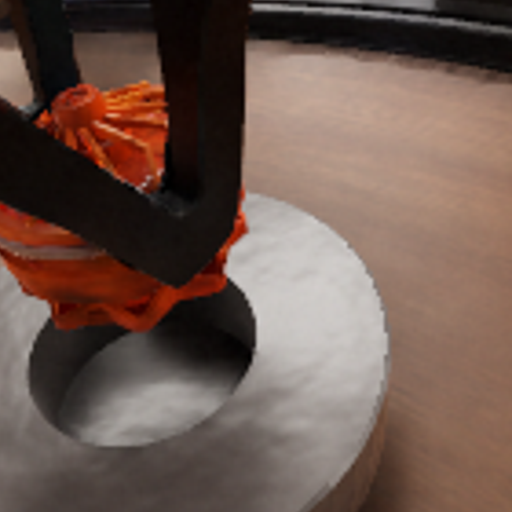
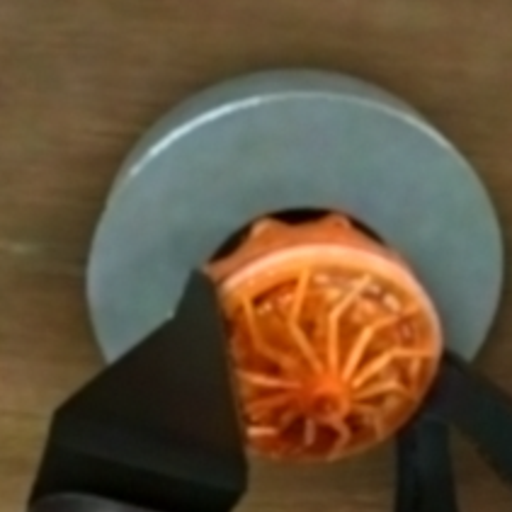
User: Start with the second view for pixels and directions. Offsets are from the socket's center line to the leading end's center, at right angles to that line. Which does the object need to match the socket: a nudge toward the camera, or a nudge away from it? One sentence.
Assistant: It needs a nudge away from the camera.

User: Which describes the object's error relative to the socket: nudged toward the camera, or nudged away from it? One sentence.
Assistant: It's nudged toward the camera.
